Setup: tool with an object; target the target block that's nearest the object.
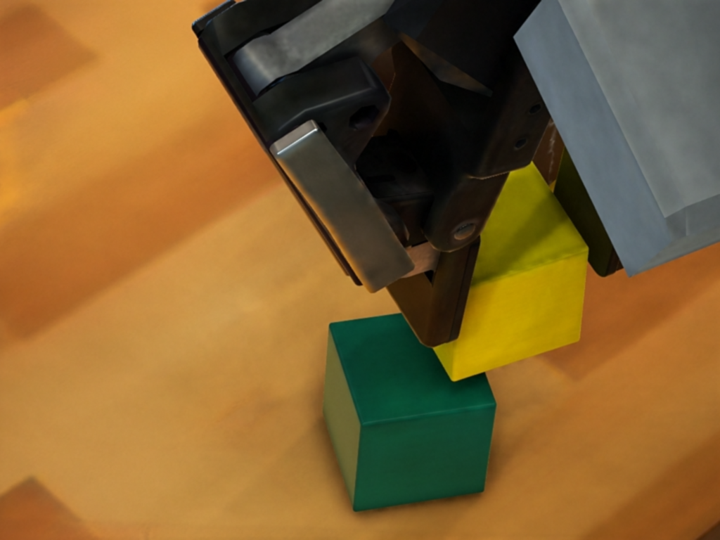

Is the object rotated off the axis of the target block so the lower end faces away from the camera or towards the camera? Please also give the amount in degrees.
away, 2 deg

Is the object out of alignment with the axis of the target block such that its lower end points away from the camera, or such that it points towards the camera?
away

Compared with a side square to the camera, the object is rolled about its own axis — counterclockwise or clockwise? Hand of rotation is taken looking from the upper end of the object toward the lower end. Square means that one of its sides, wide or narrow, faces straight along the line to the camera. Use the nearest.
counterclockwise

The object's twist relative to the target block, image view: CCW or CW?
CCW

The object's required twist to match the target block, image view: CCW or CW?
CW

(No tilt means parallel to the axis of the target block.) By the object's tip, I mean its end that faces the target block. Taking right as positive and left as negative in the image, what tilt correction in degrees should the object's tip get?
-3°

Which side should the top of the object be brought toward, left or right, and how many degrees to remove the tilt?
Right, 3°

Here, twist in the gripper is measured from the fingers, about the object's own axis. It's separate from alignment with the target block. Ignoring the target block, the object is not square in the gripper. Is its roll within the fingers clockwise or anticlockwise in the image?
Clockwise

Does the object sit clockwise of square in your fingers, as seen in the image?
Yes

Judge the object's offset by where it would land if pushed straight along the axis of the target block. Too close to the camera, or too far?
Too far.

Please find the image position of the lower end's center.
(487, 314)

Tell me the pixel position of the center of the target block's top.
(412, 362)

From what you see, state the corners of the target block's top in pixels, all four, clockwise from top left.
(327, 321), (461, 302), (498, 404), (360, 425)

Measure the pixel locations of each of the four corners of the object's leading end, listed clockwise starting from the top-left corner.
(395, 286), (520, 247), (580, 342), (452, 383)

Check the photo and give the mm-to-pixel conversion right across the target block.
4.8

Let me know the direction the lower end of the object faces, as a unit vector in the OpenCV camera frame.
[-0.01, 0.67, 0.74]

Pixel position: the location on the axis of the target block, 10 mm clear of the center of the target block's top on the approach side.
(415, 330)

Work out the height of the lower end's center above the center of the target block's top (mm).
7.8 mm

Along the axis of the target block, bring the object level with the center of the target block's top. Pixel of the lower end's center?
(483, 339)
